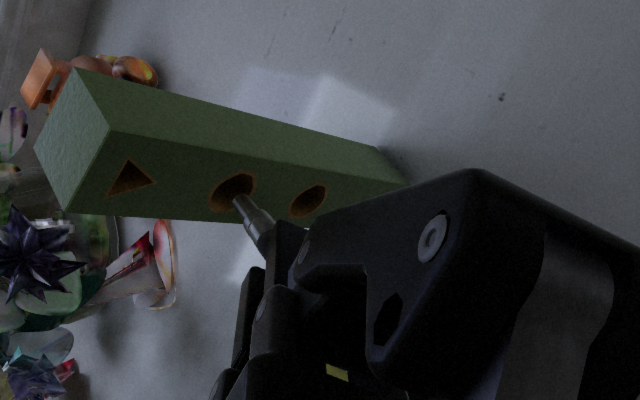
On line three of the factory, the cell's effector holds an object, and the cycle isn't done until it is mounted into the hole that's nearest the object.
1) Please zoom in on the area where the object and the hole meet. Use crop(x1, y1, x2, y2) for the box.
crop(180, 140, 300, 260)
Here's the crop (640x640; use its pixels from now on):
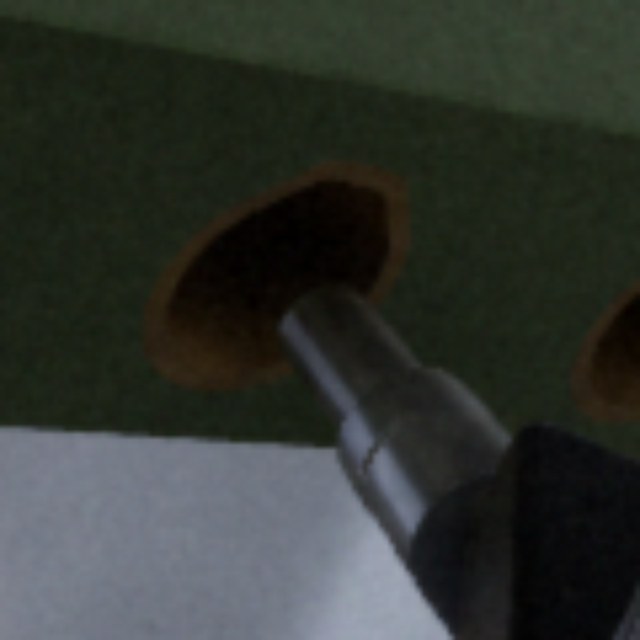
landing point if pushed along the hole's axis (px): (276, 258)
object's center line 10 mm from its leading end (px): (394, 415)
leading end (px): (322, 323)
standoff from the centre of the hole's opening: 6.0 mm
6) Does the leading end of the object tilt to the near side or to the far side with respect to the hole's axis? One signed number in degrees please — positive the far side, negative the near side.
12
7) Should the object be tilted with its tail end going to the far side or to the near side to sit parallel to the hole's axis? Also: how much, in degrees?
12 deg to the far side
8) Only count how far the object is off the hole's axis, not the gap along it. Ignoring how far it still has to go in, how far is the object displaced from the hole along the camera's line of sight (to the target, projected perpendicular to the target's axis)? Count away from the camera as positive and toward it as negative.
-2.1 mm
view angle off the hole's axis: 54 deg
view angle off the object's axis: 43 deg
